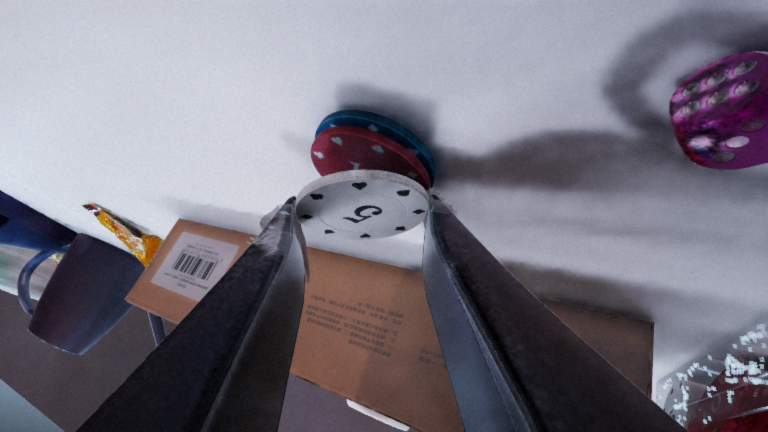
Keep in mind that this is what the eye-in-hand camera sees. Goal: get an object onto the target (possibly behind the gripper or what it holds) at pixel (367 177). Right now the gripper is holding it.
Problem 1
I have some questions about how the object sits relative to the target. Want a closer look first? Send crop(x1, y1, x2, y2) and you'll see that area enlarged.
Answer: crop(260, 40, 530, 310)
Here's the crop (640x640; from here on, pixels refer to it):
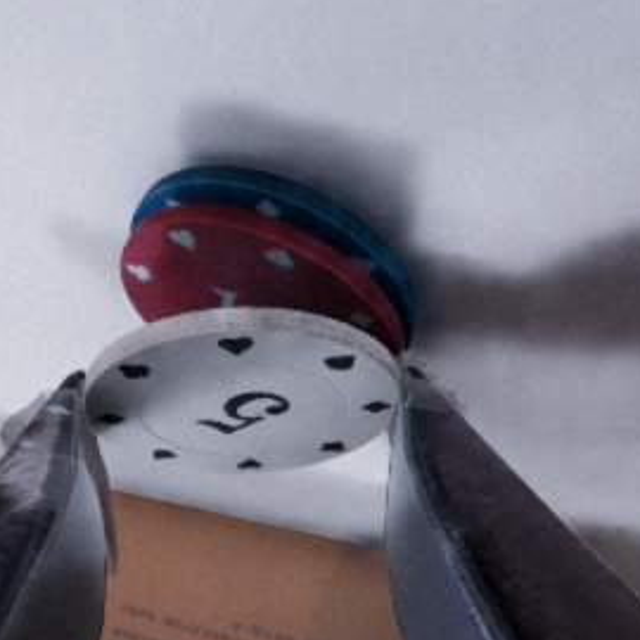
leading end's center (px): [244, 392]
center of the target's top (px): [255, 327]
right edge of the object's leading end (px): [389, 405]
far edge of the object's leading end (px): [218, 455]
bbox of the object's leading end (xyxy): [84, 305, 399, 455]
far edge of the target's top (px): [229, 386]
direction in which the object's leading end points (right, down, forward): [-0.05, -0.90, 0.44]
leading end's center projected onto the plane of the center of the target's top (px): [272, 330]
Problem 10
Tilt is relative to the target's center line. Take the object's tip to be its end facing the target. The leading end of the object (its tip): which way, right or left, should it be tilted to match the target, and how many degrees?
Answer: Right, 23°
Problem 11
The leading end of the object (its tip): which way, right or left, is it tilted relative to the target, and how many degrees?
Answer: Left, 23°
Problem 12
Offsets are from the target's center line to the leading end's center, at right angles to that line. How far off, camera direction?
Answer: 1 mm too close to the camera.
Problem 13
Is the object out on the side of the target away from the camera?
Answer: No
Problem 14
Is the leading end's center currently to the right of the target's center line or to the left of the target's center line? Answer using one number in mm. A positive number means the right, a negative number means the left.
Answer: 2
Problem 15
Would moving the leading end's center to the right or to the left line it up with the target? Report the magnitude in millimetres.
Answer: left, 2 mm
